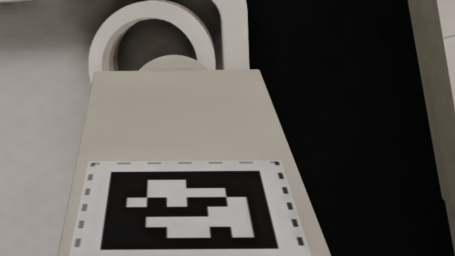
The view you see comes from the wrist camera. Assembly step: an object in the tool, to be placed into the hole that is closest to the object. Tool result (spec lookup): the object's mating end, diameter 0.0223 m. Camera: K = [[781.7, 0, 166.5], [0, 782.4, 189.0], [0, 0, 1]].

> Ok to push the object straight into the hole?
No. Swing the object's tail end 4° left and 13° up in the image, pivoting on its leading end. Shift the object 7.5 mm left and 3.9 mm up in the image. Then guide it straight in.

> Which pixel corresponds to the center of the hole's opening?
(149, 66)

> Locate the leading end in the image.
(173, 97)

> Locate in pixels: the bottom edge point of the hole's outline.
(150, 114)

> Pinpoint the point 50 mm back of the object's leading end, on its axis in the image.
(181, 207)

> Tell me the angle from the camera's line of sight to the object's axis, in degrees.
21°

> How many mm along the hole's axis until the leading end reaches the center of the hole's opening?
Unclear from nearly end-on: about 28 to 49 mm. A side view would settle it.

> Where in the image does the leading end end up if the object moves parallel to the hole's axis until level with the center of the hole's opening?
(178, 82)
